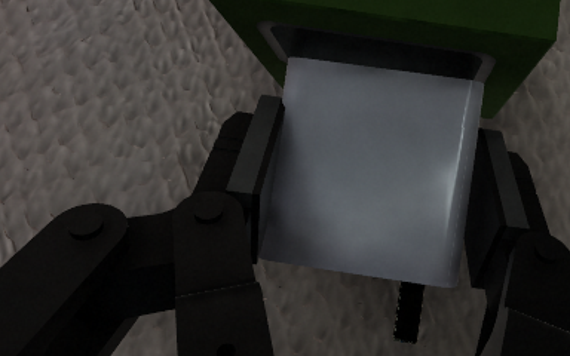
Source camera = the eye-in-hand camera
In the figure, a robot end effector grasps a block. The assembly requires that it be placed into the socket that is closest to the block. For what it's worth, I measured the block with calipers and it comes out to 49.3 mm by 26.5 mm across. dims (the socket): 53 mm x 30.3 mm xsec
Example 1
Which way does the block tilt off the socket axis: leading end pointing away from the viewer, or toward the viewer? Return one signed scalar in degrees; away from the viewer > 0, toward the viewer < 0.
-8

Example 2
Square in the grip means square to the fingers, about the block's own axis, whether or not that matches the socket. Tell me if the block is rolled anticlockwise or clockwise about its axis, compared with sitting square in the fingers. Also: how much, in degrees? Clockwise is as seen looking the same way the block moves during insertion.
Anticlockwise, 11 degrees

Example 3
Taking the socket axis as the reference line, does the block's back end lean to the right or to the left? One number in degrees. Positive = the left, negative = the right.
-1
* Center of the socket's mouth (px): [378, 60]
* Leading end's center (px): [388, 77]
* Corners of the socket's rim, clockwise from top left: [265, 23], [485, 55], [468, 90], [292, 63]
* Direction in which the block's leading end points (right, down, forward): [0.14, -0.99, 0.05]
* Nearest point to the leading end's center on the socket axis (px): [375, 75]
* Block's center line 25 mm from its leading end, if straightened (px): [373, 169]
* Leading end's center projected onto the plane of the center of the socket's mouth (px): [391, 62]
